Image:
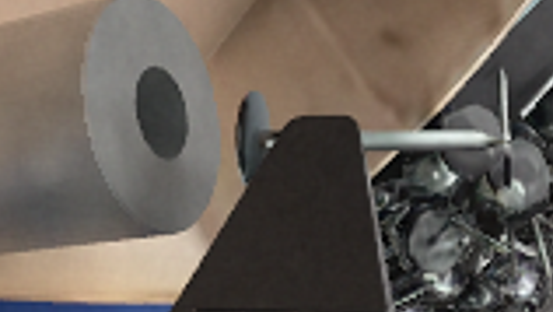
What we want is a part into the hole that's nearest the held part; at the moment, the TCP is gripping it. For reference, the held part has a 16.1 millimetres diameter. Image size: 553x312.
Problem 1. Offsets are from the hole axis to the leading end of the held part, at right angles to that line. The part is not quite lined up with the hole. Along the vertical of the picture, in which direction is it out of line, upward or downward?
Downward

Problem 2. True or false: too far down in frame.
True

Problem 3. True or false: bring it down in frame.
False

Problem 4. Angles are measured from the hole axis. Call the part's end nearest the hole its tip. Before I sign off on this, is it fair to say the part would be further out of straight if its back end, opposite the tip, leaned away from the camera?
Yes

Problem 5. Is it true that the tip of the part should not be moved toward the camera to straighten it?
Yes

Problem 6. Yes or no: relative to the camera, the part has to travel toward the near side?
No

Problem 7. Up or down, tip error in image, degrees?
Up 9°
